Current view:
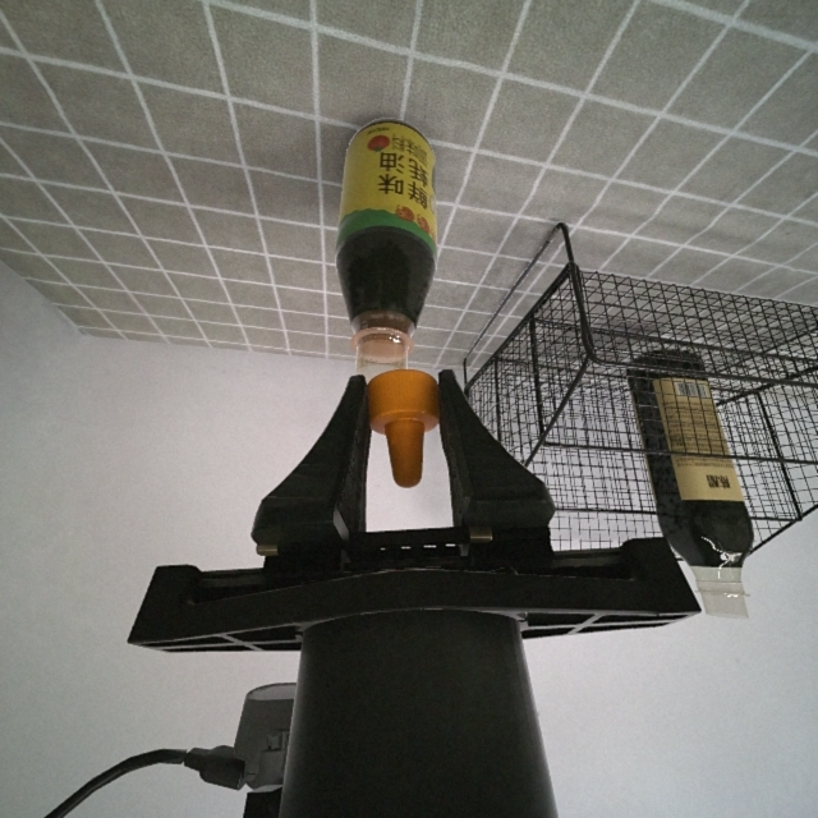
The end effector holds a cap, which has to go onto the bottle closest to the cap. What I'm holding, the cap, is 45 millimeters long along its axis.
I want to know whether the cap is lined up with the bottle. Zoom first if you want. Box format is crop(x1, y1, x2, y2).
crop(250, 260, 540, 550)
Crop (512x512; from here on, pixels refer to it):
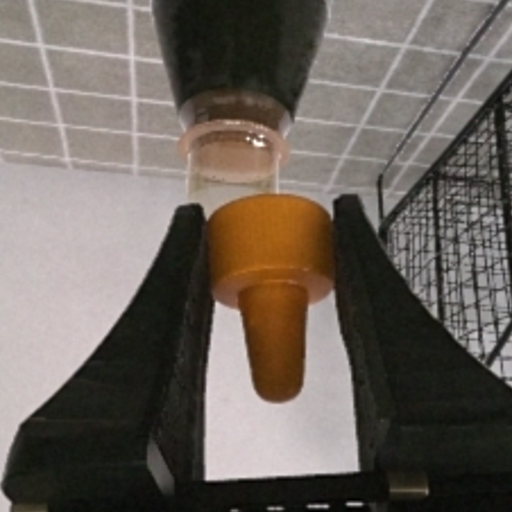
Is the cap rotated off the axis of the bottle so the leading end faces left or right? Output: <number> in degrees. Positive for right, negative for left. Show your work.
Leading end at (268, 224)
30 mm back along its center line: (275, 339)
If it were straight, that would be at (265, 342)
The difference has a component of 9.4 px right
At about 4.32 px/mm, that's 9.4 / 4.32 = 2.2 mm
Its back end leans asin(2.2 / 30) = 4° that way, so its leading end points left
Final answer: -4
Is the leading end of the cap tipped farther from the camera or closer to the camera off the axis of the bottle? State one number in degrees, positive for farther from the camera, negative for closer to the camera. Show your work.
If it were straight, the cap would be seen about 66° from end-on
It's seen about 62° from end-on
Its back end leans 66 - 62 = 4° closer to the camera, so its leading end points farther from the camera
Final answer: 4
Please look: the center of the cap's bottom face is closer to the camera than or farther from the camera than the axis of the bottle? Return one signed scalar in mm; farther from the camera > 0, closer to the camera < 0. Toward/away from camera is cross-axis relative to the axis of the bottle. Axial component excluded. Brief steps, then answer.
Leading end at (268, 224), bottle at (233, 161)
Gap along the axis ≈ 24.9 mm
Pushed straight on, it lands at (270, 138)
Its miss has a component of 24.7 px closer to the camera
Scale that way ≈ 1.89 px/mm
Offset = 24.7 / 1.89 = 13.1 mm
Final answer: -13.1
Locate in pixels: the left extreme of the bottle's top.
(186, 159)
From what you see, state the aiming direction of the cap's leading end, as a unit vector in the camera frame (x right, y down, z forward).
[-0.06, -0.91, 0.41]
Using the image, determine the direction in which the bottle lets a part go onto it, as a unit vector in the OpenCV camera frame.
[0.02, -0.94, 0.35]
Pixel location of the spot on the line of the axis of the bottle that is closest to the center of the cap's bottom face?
(229, 243)
